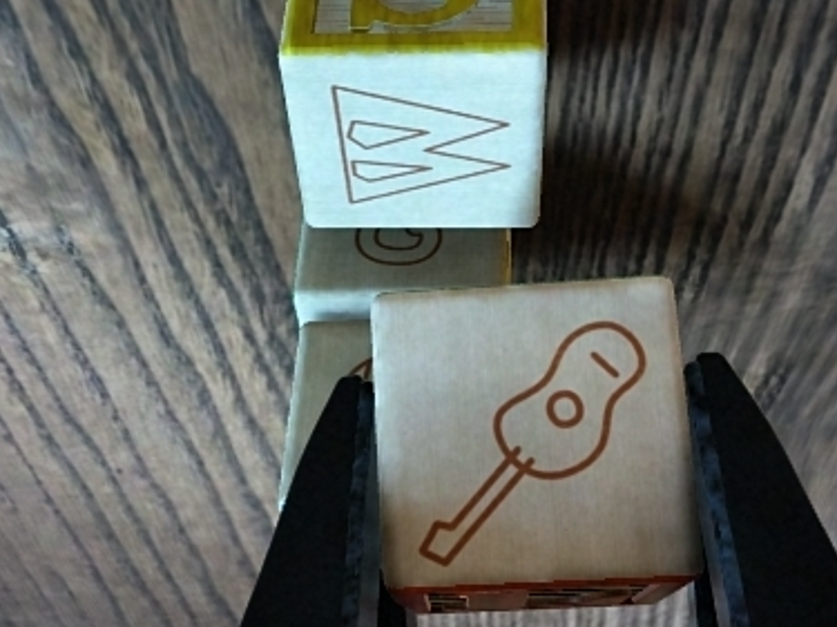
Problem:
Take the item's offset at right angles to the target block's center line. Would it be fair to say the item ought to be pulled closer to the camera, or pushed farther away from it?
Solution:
pulled

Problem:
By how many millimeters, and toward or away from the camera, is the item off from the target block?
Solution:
3.0 mm away from the camera.

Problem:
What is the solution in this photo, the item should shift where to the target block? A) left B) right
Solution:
A

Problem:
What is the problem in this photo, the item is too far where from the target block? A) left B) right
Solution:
B

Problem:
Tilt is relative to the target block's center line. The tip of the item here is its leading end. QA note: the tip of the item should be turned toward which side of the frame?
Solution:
Right

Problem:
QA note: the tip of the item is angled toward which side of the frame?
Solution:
Left

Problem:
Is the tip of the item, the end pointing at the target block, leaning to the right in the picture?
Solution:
No

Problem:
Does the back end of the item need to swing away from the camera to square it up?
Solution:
No

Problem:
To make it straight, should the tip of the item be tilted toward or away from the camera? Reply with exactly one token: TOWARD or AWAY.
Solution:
AWAY

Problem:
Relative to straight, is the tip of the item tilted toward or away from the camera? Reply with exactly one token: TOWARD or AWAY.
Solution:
TOWARD
